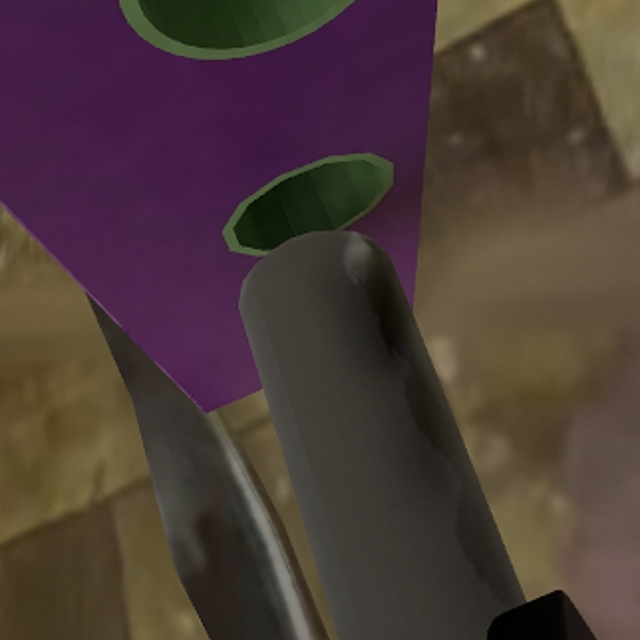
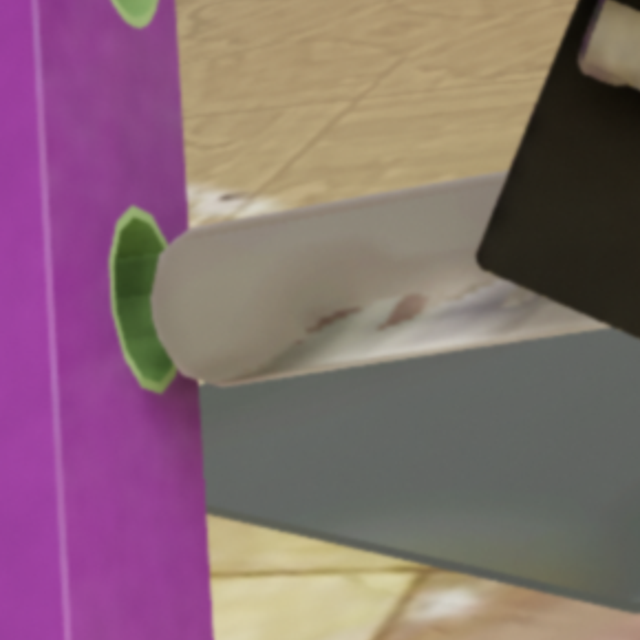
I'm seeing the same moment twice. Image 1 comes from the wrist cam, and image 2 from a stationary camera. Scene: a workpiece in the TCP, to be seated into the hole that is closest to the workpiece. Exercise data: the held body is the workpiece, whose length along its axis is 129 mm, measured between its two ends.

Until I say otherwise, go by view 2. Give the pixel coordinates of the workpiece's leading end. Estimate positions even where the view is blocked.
[163, 313]
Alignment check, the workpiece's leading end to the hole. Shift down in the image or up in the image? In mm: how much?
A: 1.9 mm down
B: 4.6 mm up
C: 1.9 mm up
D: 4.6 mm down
C
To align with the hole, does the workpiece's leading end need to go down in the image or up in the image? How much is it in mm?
1.9 mm up
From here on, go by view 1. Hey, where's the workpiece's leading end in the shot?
[302, 244]
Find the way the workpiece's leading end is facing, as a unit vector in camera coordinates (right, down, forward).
[-0.34, -0.83, 0.43]
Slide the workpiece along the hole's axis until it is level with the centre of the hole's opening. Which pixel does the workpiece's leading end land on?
[292, 223]
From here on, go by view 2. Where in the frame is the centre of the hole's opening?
[146, 300]
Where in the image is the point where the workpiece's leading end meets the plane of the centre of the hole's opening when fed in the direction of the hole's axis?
[139, 316]
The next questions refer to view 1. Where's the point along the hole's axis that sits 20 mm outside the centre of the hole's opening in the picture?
[374, 351]
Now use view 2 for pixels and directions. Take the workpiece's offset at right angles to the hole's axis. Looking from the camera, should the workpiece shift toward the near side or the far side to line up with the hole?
Far side
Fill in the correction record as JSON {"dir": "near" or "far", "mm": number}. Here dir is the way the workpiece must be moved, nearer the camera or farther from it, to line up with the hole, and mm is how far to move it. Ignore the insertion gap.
{"dir": "far", "mm": 3.2}
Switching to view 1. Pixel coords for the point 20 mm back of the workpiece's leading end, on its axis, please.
[353, 395]
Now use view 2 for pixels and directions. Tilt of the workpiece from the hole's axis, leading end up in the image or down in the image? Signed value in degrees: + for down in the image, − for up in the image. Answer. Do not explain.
1.1
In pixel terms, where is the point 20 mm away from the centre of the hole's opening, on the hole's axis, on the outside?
[297, 279]
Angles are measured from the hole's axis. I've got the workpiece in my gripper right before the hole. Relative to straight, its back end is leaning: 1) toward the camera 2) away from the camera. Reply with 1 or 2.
1
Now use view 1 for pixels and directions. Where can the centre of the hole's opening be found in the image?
[311, 207]
